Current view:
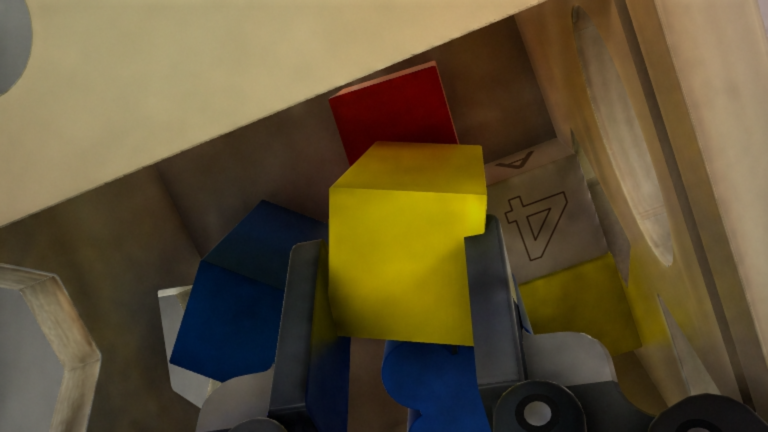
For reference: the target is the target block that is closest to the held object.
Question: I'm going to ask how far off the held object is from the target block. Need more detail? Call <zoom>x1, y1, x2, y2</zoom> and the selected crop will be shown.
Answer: <zoom>240, 22, 650, 432</zoom>
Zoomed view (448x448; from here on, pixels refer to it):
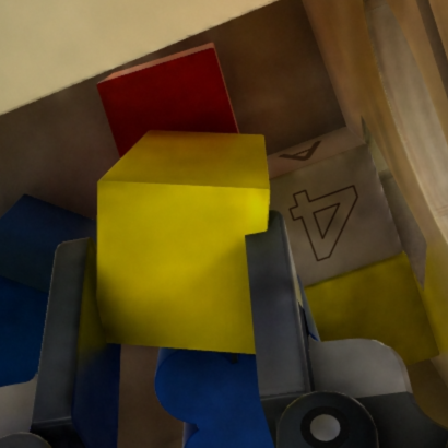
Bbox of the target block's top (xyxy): [96, 48, 269, 298]
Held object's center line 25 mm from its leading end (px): (195, 221)

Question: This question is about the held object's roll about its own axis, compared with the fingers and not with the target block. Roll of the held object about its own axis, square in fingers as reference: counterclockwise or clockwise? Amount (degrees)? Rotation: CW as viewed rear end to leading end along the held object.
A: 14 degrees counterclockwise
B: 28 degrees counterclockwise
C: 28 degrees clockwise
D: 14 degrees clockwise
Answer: D

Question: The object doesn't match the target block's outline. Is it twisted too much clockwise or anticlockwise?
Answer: clockwise

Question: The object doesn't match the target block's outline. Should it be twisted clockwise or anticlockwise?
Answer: anticlockwise

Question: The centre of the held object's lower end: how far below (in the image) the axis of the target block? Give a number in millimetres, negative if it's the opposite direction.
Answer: +3

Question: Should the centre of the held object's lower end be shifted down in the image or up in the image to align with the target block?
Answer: Up

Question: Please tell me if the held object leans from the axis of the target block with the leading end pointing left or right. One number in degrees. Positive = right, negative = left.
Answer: +3
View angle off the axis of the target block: 13 degrees
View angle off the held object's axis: 14 degrees

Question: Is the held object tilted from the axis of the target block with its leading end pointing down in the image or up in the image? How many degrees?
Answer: 0 degrees
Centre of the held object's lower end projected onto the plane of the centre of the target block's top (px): (203, 192)
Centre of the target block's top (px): (189, 181)

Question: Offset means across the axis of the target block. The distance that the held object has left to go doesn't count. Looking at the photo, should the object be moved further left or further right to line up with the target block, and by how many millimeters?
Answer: Further left, 3 mm

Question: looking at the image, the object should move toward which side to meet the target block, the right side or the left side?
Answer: the left side
